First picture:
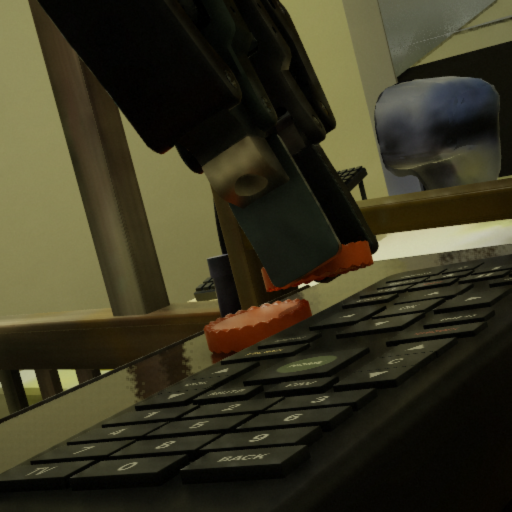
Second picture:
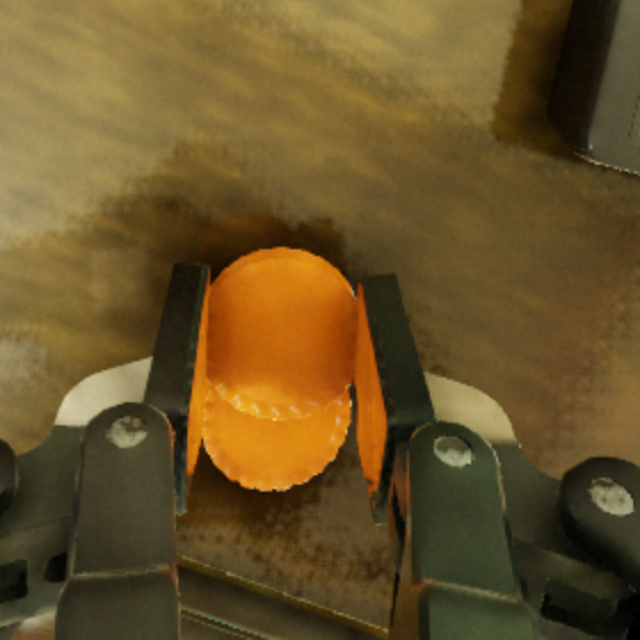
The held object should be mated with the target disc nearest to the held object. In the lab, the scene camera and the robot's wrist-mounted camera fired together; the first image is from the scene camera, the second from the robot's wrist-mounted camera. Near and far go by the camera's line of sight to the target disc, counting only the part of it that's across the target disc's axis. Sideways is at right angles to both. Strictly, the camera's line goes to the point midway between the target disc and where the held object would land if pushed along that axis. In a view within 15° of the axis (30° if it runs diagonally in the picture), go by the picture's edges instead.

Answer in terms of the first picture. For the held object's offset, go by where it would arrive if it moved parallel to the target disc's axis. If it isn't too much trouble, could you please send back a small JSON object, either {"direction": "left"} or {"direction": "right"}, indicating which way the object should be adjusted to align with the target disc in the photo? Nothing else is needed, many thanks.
{"direction": "left"}
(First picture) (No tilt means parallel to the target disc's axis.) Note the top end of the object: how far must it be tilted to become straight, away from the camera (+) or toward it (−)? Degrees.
-11°
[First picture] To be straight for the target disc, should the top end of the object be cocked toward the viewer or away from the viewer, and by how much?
Toward the viewer, 11°
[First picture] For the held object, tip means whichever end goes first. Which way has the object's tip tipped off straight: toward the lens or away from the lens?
Toward the lens, by 11°.
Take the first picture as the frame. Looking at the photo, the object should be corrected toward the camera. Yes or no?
No
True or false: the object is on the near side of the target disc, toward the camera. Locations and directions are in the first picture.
True
